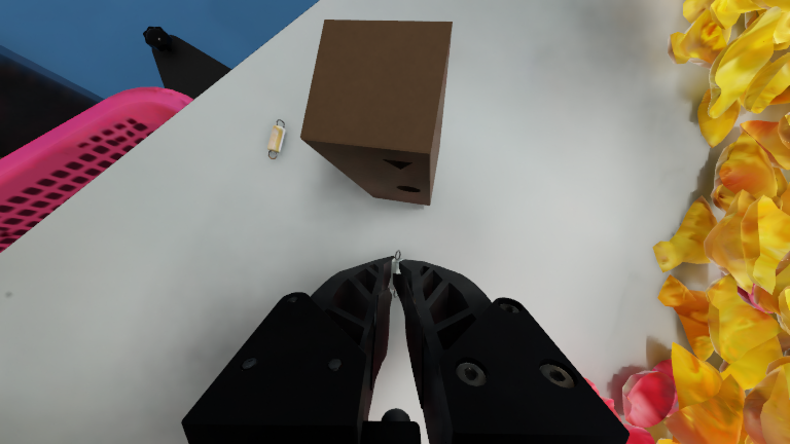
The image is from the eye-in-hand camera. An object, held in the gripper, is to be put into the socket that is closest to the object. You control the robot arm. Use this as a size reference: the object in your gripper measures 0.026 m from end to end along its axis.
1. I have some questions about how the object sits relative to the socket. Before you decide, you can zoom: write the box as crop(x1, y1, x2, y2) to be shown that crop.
crop(320, 150, 520, 350)
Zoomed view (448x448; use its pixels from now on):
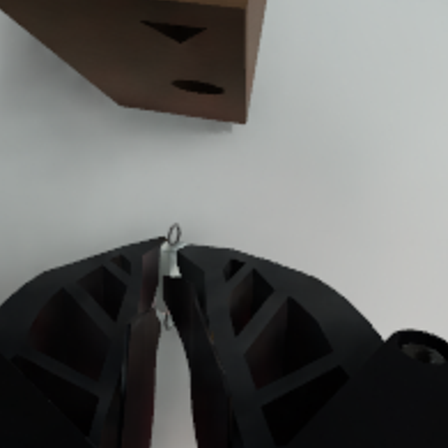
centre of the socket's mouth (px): [197, 87]
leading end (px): [174, 222]
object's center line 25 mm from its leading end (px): [170, 324]
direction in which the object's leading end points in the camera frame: [0.04, -0.99, -0.16]
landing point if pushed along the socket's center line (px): [196, 94]
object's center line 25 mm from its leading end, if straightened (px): [155, 332]
